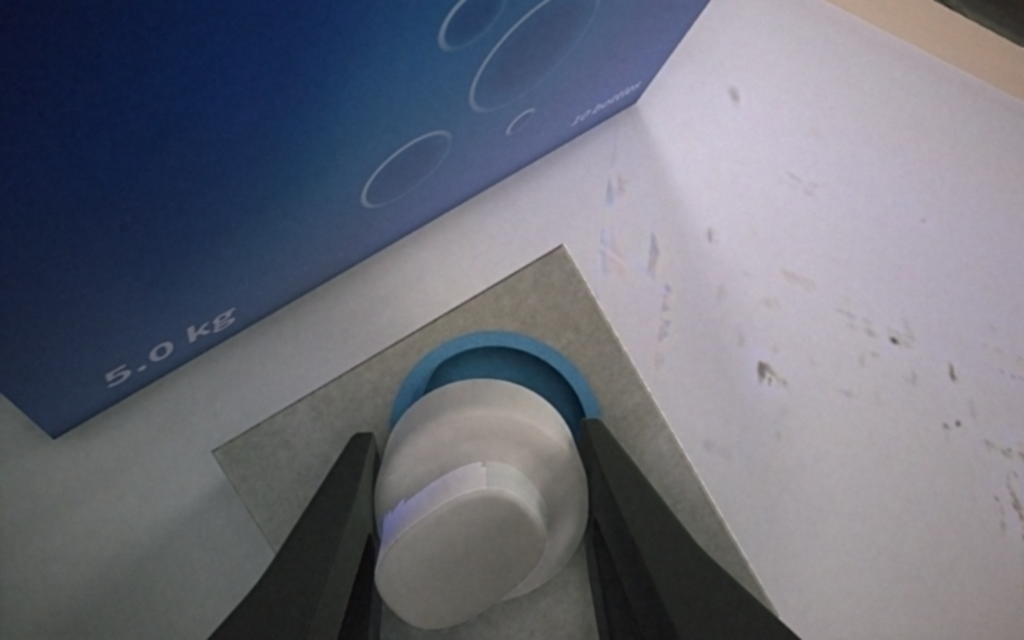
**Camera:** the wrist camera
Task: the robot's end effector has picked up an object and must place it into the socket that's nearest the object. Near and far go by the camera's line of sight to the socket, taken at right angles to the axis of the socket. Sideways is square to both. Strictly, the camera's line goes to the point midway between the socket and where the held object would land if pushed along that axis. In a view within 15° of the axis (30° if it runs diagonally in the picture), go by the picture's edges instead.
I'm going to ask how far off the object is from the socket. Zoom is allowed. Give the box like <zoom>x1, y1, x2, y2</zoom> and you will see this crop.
<zoom>280, 240, 680, 640</zoom>
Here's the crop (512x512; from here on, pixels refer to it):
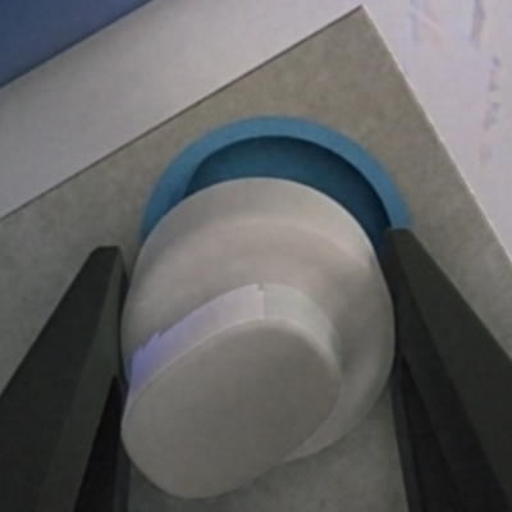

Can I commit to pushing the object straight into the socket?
No. Swing the object's back end 11° left and 4° towards the camera, pivoting on its leading end. Move the object 2.1 mm towards the camera. Then push it straight in.
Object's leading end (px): [257, 294]
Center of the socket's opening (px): [275, 253]
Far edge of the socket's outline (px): [232, 358]
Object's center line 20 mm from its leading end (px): [260, 375]
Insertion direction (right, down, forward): [0.09, -0.11, 0.99]
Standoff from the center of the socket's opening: 12.9 mm
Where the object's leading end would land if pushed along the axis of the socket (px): [269, 265]
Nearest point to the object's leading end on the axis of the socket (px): [264, 280]
